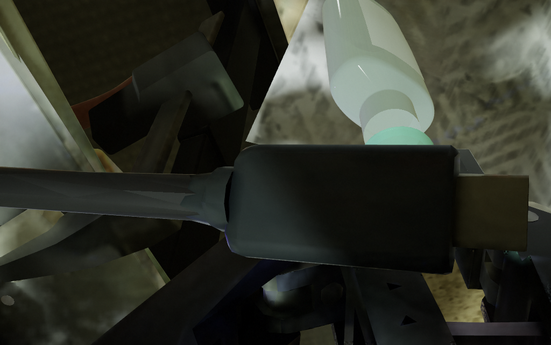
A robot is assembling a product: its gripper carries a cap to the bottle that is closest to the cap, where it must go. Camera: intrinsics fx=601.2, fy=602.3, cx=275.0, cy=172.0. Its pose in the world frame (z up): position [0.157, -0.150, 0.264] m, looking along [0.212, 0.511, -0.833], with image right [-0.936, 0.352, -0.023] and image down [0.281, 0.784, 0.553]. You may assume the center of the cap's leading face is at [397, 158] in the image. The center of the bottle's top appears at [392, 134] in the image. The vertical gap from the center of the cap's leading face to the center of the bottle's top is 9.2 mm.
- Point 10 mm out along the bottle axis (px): [396, 151]
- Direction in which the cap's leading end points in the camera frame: [0.01, -0.57, 0.82]
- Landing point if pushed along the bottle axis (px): [392, 142]
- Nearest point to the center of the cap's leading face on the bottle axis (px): [396, 150]
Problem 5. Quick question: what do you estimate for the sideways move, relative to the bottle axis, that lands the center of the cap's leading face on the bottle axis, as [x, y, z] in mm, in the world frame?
[-0.6, -2.9, 0.0]
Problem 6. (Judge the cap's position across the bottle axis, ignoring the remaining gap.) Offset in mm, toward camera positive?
-3 mm
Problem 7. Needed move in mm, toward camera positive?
3 mm
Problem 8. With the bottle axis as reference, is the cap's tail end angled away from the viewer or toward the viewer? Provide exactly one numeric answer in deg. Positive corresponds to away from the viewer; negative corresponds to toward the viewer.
+1
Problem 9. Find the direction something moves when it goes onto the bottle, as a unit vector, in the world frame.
[0.00, 0.00, -1.00]
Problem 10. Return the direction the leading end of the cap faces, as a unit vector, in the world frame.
[0.00, -0.02, -1.00]
